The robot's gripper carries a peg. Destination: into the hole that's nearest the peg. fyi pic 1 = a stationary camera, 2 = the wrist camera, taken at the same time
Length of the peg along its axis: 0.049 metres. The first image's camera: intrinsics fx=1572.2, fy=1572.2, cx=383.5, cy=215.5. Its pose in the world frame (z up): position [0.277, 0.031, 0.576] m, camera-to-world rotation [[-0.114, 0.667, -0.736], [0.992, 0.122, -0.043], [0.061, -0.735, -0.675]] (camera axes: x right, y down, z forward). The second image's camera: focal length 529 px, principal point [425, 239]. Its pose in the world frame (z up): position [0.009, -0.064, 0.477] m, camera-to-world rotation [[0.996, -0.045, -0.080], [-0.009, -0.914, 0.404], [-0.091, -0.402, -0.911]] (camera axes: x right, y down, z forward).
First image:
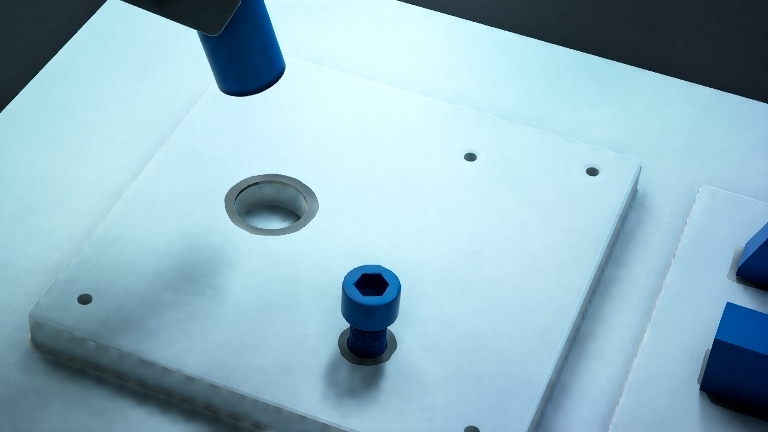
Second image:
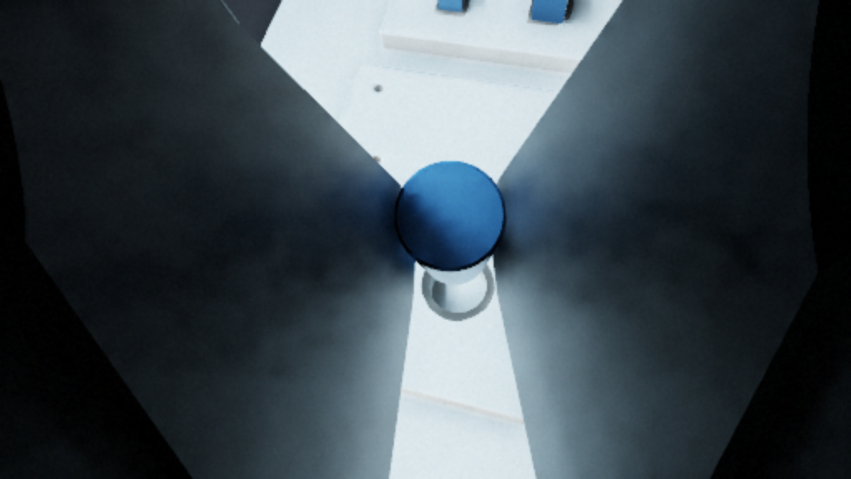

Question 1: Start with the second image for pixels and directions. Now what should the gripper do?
Swing the peg's top 17° farther from the camera, pivoting on its leading end. Move the peg 4.6 mm farther from the camera. Then guide it straight in.
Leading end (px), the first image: [251, 75]
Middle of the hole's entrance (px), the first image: [270, 204]
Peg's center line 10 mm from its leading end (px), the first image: [238, 39]
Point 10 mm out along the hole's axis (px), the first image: [271, 172]
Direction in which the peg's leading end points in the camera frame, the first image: [0.23, 0.73, 0.65]
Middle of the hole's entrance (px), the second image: [457, 284]
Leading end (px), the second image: [454, 250]
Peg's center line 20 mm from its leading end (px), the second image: [453, 240]
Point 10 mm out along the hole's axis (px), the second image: [456, 273]
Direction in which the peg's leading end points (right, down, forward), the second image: [0.07, 0.12, 0.99]
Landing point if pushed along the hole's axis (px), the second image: [459, 299]
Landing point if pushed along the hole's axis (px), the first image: [251, 202]
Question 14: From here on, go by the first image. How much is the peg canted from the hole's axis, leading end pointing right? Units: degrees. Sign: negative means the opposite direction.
17
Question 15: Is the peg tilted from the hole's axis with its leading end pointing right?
Yes
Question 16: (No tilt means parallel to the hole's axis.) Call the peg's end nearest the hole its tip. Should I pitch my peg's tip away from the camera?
Yes.
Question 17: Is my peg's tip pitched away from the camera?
No.
